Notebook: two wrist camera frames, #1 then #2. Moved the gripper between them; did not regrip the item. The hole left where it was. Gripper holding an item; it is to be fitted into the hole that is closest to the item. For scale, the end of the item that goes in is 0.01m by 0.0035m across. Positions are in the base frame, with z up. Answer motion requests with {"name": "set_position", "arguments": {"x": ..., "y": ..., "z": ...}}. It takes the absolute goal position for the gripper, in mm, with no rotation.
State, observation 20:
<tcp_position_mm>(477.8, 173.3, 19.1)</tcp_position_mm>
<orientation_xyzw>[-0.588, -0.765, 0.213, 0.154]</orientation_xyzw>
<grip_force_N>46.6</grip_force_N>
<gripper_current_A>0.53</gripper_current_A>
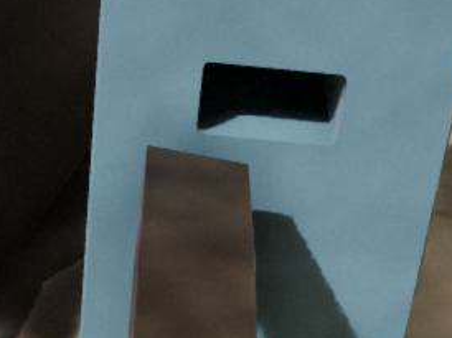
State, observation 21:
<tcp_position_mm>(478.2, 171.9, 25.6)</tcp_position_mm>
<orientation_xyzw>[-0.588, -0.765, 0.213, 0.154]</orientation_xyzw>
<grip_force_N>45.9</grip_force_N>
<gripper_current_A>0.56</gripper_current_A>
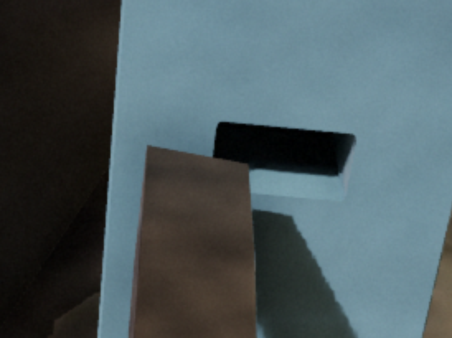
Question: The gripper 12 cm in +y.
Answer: {"name": "set_position", "arguments": {"x": 478.2, "y": 291.9, "z": 25.6}}
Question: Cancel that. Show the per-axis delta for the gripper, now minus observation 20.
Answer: (0.4, -1.4, 6.5)
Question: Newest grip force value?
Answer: 45.9 N
